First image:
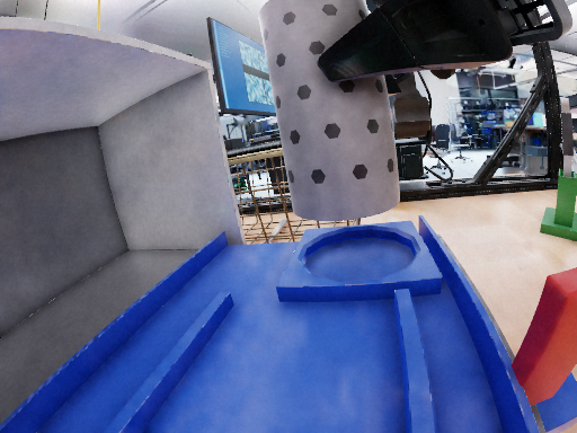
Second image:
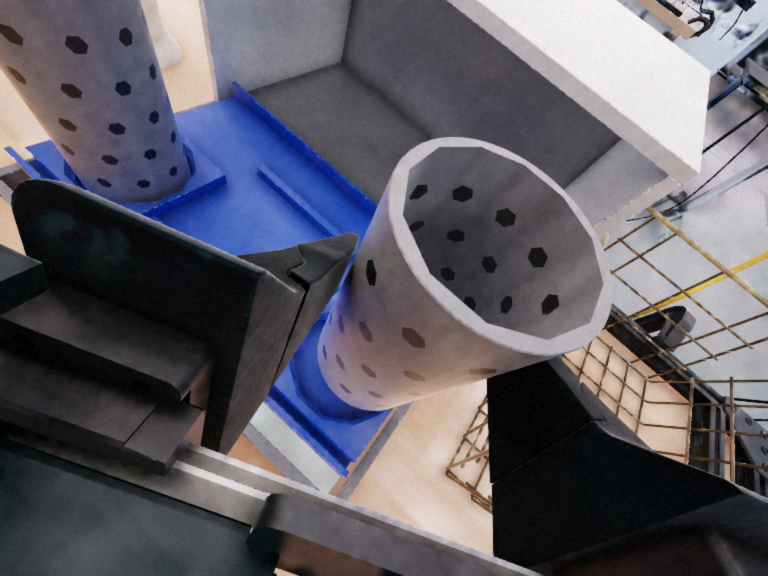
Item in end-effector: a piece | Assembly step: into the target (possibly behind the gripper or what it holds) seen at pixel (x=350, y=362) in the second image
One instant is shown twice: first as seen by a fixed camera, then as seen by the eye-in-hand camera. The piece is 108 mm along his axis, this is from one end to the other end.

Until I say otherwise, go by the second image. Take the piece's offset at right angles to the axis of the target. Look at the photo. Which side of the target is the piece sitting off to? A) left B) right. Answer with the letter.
B

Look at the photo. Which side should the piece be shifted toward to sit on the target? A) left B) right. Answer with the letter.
A
